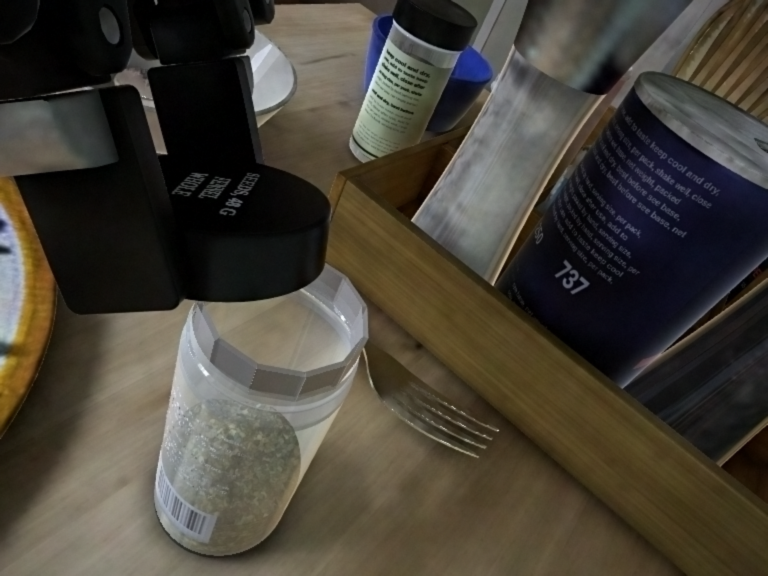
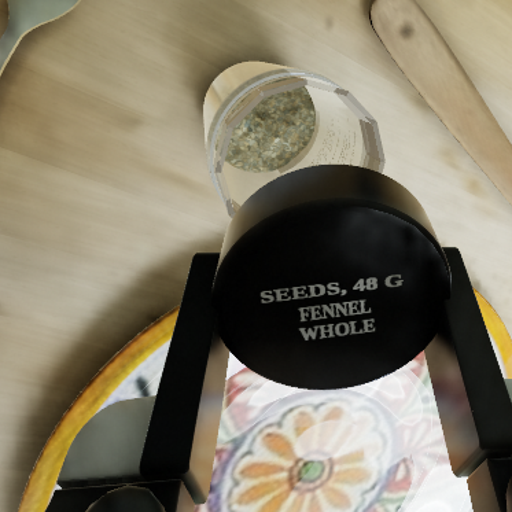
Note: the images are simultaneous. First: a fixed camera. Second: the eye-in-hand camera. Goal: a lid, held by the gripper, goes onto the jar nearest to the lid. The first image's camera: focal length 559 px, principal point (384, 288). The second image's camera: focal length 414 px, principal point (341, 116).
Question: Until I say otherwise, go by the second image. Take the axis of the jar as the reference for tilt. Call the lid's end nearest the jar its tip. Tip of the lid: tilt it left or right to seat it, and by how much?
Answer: Left by 13.3°
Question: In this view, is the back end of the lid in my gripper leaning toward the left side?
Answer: Yes
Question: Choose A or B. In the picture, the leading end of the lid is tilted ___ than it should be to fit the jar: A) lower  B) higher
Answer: B
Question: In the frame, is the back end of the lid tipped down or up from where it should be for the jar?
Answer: down
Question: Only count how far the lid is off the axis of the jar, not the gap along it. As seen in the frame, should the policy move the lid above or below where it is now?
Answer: Above
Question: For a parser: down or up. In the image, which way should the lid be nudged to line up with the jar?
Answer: up
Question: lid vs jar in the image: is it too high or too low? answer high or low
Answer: low
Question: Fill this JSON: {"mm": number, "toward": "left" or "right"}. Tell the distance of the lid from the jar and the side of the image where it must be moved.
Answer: {"mm": 2.6, "toward": "left"}
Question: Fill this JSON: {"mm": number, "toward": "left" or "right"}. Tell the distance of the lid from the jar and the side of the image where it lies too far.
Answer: {"mm": 2.6, "toward": "right"}
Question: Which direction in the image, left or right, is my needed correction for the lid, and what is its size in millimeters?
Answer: Left, 2.6 mm
